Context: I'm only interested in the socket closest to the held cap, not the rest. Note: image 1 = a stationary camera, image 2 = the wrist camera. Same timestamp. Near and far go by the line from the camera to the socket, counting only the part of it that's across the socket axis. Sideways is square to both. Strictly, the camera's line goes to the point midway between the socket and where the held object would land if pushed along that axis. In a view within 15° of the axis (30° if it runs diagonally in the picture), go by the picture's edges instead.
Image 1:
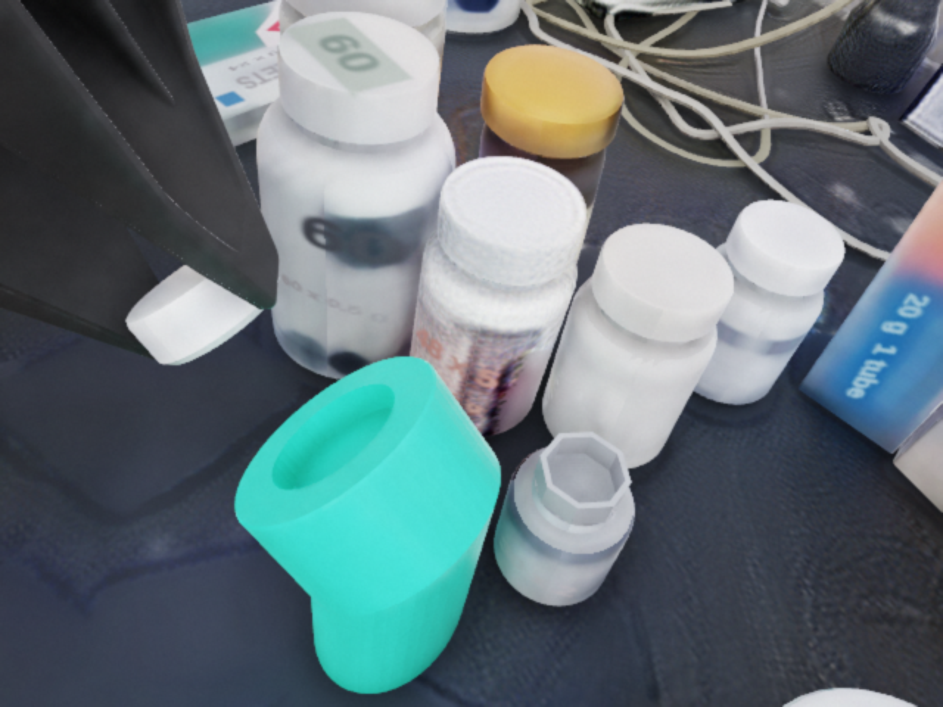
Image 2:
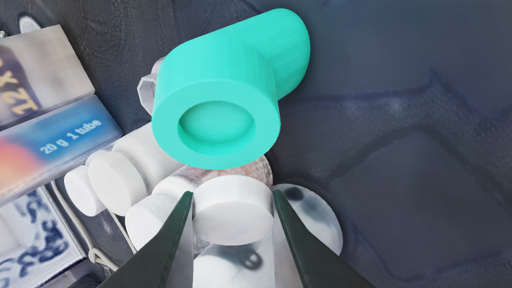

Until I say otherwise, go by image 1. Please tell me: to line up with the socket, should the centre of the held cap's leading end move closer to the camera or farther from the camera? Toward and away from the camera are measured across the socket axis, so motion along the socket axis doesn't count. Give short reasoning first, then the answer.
Image 1: leading end at (224, 323), socket at (332, 434)
Image 2: leading end at (232, 197), socket at (216, 130)
Let g be the gap along the axis, d the offset away from image 1's camera, and s the offset to the right in image 1
s ≈ -2.5 mm
In image 1 it looks 29.2 mm out along the axis: 0.92 g + 0.39 d = 29.2
In image 2 it looks 4.8 mm across the axis (right is positive): 0.69 d - 0.73 s = 4.8
Solving: g = 29.9 mm, d = 4.3 mm
So: closer
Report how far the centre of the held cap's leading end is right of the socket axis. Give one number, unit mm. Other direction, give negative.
-2.5
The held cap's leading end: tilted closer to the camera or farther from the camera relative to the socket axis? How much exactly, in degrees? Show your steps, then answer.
Leading end at (224, 323)
10 mm back along its center line: (189, 281)
If it were straight, that would be at (189, 281)
The difference has a component of 0.1 px closer to the camera
At about 0.81 px/mm, that's 0.1 / 0.81 = 0.1 mm
Its rear end leans asin(0.1 / 10) = 1° that way, so its leading end points farther from the camera
So: farther, 1 degree
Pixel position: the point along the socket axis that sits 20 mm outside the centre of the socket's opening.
(271, 359)
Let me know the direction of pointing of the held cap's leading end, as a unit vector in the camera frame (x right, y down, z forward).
[0.50, 0.76, 0.42]
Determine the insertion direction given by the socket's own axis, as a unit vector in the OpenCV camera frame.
[0.51, 0.75, 0.41]
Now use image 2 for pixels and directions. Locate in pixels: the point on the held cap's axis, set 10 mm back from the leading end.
(233, 222)
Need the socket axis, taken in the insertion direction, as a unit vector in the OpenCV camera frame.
[-0.07, -0.74, 0.67]
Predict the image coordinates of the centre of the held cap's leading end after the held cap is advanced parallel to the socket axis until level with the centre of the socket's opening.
(229, 132)
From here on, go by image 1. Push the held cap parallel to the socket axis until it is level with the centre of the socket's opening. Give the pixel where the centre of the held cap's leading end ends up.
(317, 435)
